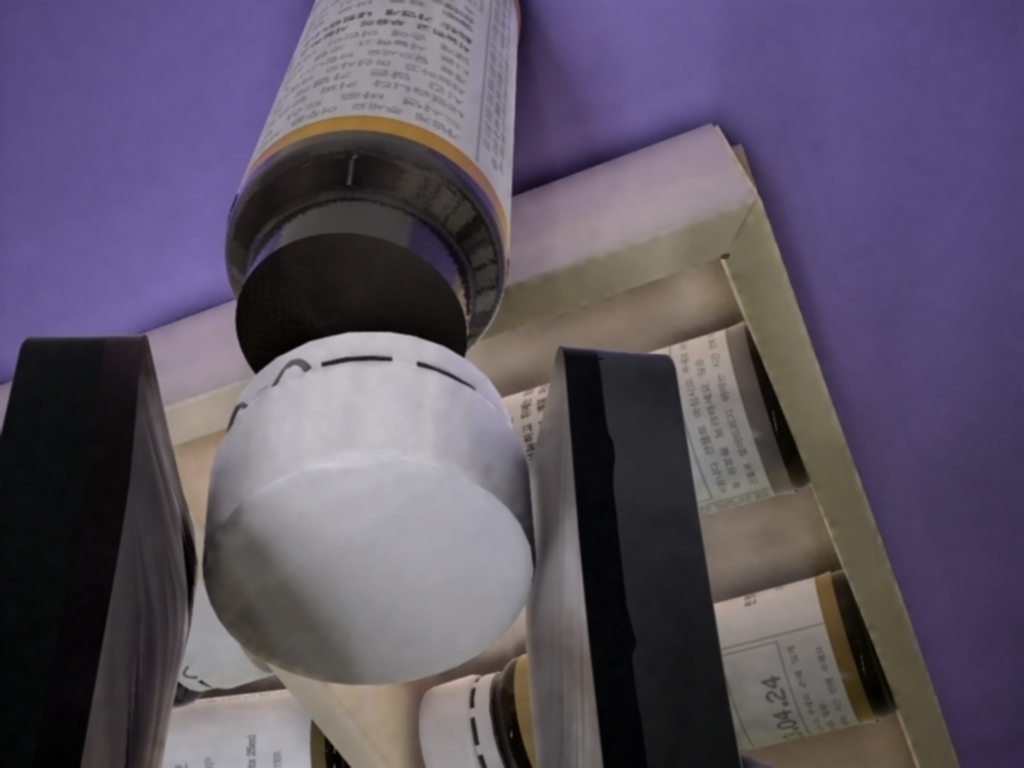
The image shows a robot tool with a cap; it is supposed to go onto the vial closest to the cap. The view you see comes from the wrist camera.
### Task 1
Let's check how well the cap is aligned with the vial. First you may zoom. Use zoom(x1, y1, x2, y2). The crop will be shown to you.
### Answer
zoom(140, 100, 660, 620)
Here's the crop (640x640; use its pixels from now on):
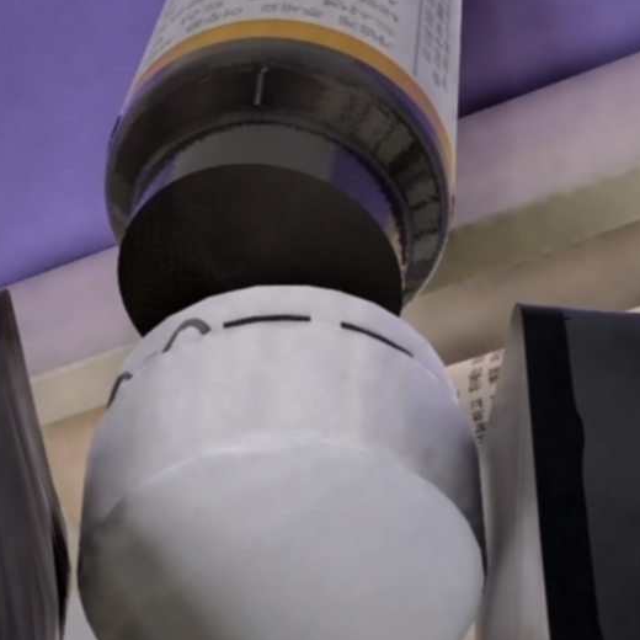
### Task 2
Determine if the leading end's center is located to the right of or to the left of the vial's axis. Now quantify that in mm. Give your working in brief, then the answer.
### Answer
Leading end at (285, 426), vial at (260, 288)
Gap along the axis ≈ 10.8 mm
Pushed straight on, it lands at (303, 319)
Its miss has a component of 48.4 px right
Scale that way ≈ 15.67 px/mm
Offset = 48.4 / 15.67 = 3.1 mm
Answer: right, 3.1 mm
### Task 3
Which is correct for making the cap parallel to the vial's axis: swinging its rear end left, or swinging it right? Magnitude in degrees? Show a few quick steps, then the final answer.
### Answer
Leading end at (285, 426)
10 mm back along its center line: (285, 546)
If it were straight, that would be at (264, 545)
The difference has a component of 20.8 px right
At about 18.67 px/mm, that's 20.8 / 18.67 = 1.1 mm
Its rear end leans asin(1.1 / 10) = 6° that way, so its leading end points left
Answer: left, 6 deg
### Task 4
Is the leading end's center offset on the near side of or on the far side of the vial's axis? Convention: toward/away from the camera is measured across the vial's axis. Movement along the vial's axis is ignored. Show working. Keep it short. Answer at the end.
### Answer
Leading end at (285, 426), vial at (260, 288)
Gap along the axis ≈ 10.8 mm
Pushed straight on, it lands at (303, 319)
Its miss has a component of 22.3 px to the far side
Scale that way ≈ 12.6 px/mm
Offset = 22.3 / 12.6 = 1.8 mm
Answer: far side
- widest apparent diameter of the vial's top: 288 px
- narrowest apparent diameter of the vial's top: 231 px
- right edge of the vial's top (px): (401, 315)
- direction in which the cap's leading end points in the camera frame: [-0.09, -0.61, 0.79]
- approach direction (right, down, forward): [0.02, -0.60, 0.80]
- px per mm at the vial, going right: 15.8
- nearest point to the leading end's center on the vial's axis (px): (237, 393)
